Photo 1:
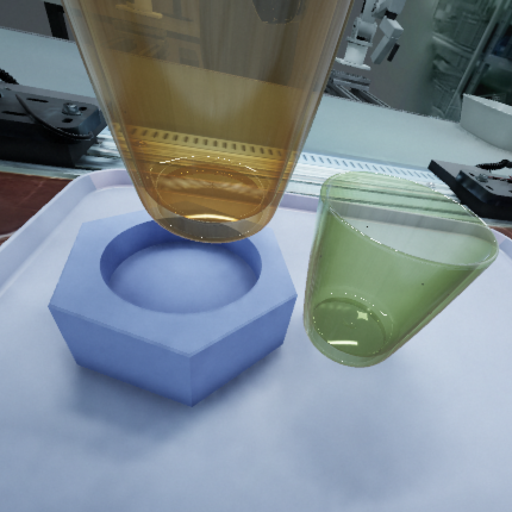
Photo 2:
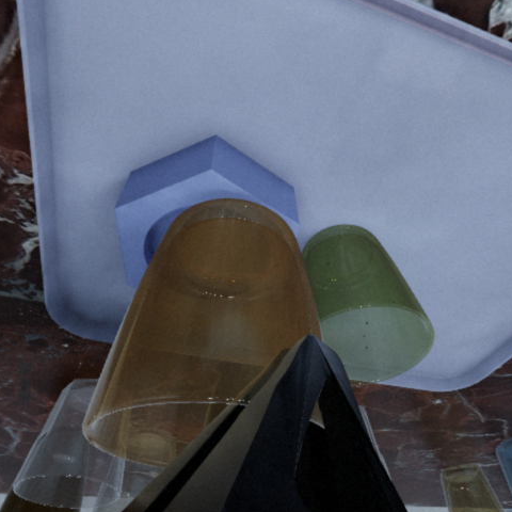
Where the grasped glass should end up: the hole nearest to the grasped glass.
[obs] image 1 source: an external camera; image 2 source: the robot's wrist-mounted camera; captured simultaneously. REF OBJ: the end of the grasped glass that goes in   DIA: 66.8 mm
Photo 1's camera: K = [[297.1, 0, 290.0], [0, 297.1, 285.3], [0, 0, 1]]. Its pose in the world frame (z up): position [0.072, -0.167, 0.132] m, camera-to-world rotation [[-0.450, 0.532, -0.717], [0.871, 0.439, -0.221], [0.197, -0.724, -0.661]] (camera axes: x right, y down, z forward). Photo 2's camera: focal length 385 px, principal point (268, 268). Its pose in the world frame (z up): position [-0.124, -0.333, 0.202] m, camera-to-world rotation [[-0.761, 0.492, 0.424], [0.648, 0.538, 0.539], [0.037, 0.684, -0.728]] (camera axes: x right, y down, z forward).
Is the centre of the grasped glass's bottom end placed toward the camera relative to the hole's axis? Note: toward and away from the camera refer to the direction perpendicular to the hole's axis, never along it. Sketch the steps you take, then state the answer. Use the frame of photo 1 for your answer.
Photo 1: leading end at (212, 203), hole at (187, 257)
Photo 2: leading end at (232, 243), hole at (208, 257)
Let g be the gap along the axis, d the offset away from photo 1's camera, and s the offset to the right in photo 1
s ≈ 11.6 mm
In photo 1 it looks 26.2 mm out along the axis: 0.78 g + 0.62 d - 0.03 s = 26.2
In photo 2 it looks -8.0 mm out along the axis: 0.67 g - 0.74 d - 0.02 s = -8.0
Solving: g = 14.9 mm, d = 24.0 mm
Final answer: No
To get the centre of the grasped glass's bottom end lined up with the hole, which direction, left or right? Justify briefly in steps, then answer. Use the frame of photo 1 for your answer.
Leading end at (212, 203), hole at (187, 257)
Gap along the axis ≈ 15.0 mm
Pushed straight in, it lands at (211, 229)
Its miss has a component of 24.6 px right
Scale that way ≈ 2.12 px/mm
Offset = 24.6 / 2.12 = 11.6 mm
Final answer: Left
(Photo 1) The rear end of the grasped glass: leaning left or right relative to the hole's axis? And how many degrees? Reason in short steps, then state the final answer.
Leading end at (212, 203)
50 mm back along its center line: (213, 89)
If it were straight, that would be at (215, 84)
The difference has a component of 3.0 px left
At about 2.81 px/mm, that's 3.0 / 2.81 = 1.1 mm
Its rear end leans asin(1.1 / 50) = 1° that way, so its leading end points right
Final answer: Left, 1°
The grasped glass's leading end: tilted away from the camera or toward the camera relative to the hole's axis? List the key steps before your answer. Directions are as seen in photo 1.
If it were straight, the grasped glass would be seen about 61° from end-on
It's seen about 54° from end-on
Its rear end leans 61 - 54 = 7° toward the camera, so its leading end points away from the camera
Final answer: Away
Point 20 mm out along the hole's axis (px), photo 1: (185, 219)
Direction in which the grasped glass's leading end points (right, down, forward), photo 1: [-0.20, 0.63, 0.75]
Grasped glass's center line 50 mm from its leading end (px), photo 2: (224, 334)
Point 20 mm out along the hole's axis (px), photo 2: (205, 283)
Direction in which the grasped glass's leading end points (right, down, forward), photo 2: [0.01, -0.77, 0.64]
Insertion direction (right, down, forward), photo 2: [-0.04, -0.68, 0.73]
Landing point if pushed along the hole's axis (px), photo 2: (233, 225)
